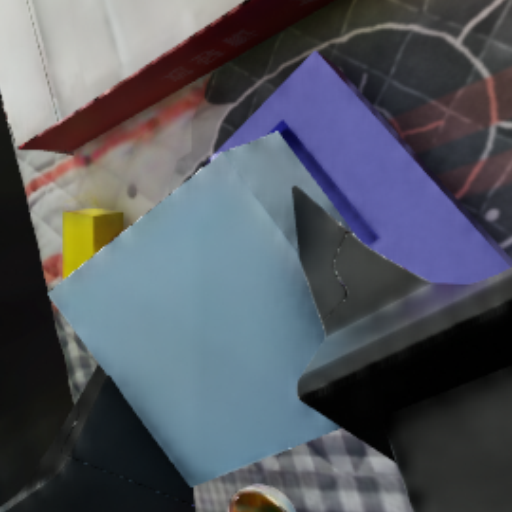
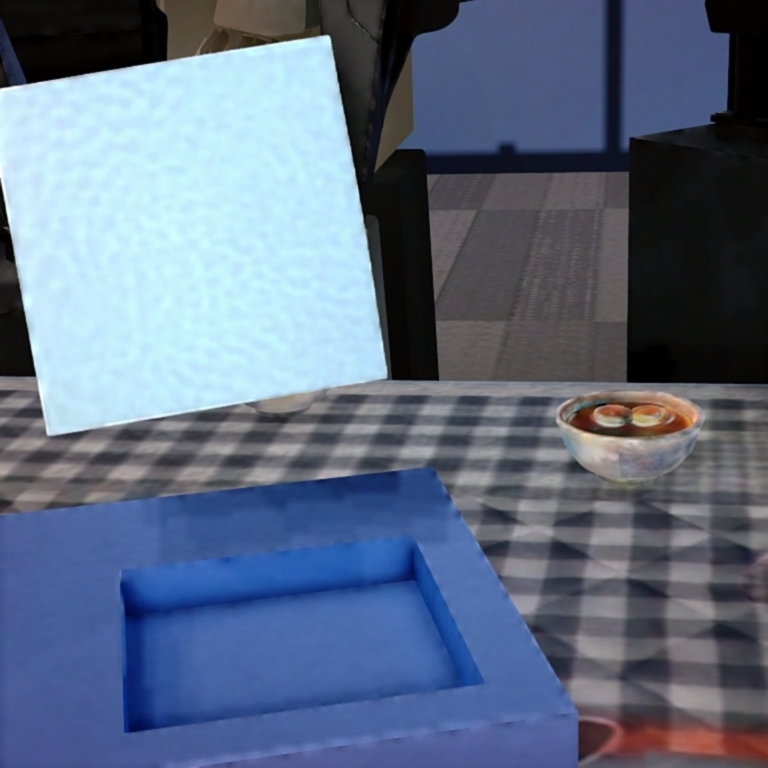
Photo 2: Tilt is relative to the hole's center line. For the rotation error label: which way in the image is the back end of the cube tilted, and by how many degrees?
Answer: Left, 5°

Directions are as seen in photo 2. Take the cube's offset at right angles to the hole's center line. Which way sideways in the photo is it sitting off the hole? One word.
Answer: left

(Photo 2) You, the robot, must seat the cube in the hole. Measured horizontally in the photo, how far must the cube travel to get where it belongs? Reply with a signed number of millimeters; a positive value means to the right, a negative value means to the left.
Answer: +8.0 mm

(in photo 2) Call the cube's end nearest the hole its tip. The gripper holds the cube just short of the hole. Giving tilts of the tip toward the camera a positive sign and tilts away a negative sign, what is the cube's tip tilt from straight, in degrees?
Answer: +15°

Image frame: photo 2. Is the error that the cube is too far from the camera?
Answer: Yes

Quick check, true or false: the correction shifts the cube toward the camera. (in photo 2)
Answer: True
